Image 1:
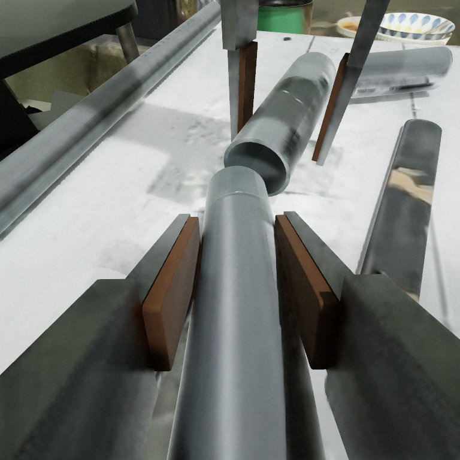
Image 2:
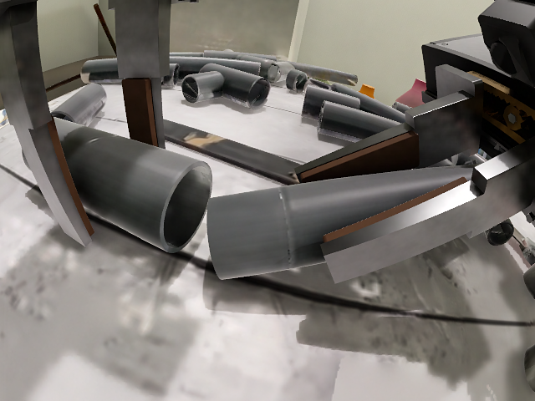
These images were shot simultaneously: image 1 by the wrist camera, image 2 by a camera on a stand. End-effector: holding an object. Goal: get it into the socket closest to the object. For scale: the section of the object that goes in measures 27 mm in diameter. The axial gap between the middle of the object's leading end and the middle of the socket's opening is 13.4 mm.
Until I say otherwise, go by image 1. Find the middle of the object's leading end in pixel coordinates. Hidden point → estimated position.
(236, 193)

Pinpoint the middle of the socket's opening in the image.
(255, 169)

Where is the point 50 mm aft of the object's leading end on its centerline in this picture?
(238, 280)

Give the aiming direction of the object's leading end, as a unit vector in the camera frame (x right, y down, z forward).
[0.01, -0.63, 0.77]

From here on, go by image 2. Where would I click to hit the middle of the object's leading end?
(217, 238)

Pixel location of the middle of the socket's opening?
(188, 207)

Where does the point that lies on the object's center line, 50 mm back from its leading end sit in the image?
(365, 217)

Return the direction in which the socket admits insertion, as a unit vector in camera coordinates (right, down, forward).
[-0.93, -0.34, 0.15]

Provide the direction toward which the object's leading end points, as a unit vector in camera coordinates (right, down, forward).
[-0.99, 0.13, -0.02]

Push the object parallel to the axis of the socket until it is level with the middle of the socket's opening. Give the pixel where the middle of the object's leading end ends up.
(182, 223)

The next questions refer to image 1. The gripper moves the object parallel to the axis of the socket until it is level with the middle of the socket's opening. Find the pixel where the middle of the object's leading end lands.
(248, 174)

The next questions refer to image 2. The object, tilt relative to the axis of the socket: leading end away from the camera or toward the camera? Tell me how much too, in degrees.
toward, 4 deg

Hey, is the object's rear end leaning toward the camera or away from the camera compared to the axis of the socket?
away

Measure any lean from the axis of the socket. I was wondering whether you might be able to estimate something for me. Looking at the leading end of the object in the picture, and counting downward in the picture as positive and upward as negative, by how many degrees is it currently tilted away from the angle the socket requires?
+29°

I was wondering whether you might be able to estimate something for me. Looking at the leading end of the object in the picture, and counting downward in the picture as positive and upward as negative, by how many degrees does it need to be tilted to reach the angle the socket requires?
-29°

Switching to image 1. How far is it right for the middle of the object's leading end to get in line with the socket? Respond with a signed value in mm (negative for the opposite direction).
1.9

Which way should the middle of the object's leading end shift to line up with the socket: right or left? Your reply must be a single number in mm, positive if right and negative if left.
1.9
